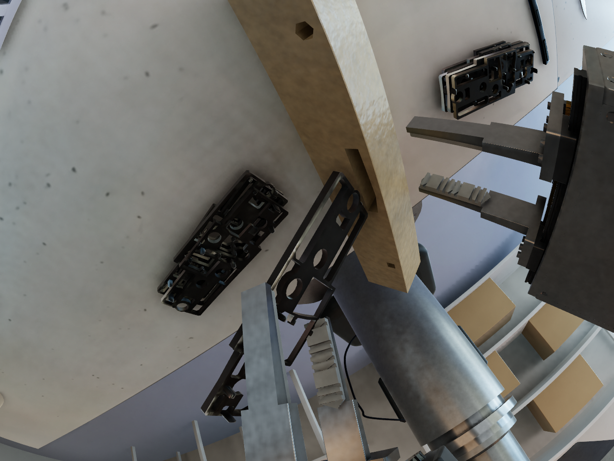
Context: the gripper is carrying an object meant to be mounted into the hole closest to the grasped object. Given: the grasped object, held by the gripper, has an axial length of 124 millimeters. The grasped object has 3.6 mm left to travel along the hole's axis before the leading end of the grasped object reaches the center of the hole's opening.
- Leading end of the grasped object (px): (355, 190)
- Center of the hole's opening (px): (364, 183)
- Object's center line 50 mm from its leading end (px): (303, 282)
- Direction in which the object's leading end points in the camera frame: [0.50, -0.85, 0.19]
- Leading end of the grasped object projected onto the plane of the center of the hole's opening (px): (358, 185)
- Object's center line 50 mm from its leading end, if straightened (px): (303, 278)

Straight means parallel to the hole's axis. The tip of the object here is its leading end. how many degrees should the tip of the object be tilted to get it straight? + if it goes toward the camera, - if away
-12.8°

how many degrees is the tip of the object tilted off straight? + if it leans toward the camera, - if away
+12.8°

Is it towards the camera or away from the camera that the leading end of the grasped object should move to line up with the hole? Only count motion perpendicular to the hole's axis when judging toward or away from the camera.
Towards
